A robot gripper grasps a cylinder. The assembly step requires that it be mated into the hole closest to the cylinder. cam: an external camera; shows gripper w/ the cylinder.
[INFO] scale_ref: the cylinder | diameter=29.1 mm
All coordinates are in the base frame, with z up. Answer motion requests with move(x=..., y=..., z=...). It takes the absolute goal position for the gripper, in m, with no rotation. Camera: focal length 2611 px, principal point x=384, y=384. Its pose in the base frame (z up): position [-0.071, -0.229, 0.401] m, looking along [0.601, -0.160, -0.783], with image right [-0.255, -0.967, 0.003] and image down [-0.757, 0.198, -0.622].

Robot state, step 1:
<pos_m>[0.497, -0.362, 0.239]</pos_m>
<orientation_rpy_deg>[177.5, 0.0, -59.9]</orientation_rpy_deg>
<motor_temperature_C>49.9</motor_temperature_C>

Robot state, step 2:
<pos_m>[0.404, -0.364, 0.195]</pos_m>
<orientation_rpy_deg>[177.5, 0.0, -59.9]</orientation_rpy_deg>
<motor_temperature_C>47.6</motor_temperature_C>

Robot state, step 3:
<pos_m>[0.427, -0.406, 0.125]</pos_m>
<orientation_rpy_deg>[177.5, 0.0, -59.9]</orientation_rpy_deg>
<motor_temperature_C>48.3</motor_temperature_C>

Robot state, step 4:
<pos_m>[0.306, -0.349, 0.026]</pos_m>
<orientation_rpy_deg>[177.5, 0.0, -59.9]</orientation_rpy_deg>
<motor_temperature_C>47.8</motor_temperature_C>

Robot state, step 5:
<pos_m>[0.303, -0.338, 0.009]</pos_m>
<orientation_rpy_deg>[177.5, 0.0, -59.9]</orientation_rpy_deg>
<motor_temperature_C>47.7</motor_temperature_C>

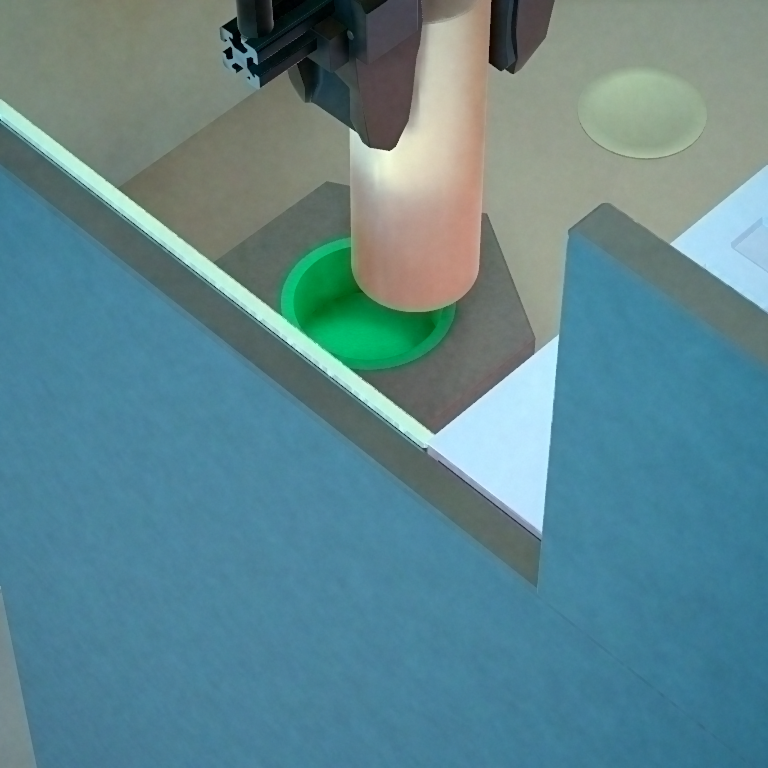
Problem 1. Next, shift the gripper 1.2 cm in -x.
move(x=0.291, y=-0.338, z=0.009)
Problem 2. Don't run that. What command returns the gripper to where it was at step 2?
move(x=0.404, y=-0.364, z=0.195)
